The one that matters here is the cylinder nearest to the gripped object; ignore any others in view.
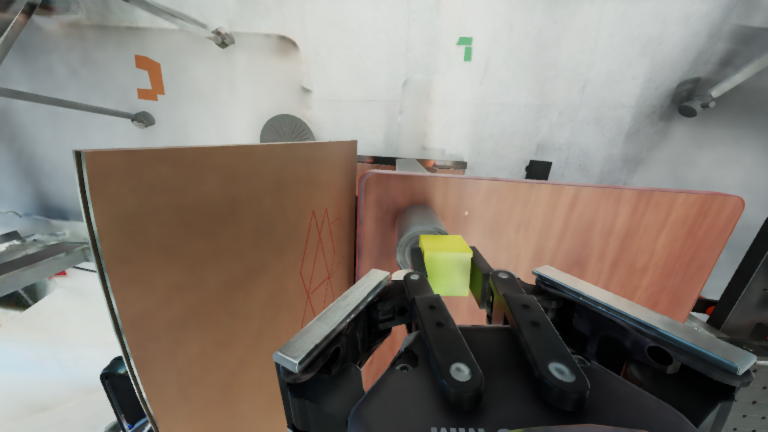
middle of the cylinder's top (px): (425, 254)
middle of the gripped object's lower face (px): (438, 254)
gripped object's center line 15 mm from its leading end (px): (442, 264)
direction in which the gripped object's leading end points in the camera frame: [0.04, -0.27, 0.96]
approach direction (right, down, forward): [0.05, -0.30, 0.95]
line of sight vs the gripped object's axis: 26 degrees
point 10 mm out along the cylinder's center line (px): (426, 260)
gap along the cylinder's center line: 1.4 mm
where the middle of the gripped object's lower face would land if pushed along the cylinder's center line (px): (438, 253)

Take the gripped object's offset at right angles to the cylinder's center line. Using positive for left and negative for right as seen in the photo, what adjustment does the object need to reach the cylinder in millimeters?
+9.2 mm

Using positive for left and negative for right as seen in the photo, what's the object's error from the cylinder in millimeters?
-9.2 mm

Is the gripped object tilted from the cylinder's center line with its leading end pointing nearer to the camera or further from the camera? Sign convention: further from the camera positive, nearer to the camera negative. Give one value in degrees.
2

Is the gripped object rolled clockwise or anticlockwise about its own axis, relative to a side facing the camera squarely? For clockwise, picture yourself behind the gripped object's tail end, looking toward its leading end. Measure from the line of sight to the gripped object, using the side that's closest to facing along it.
clockwise
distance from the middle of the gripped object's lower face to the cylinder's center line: 9.4 mm
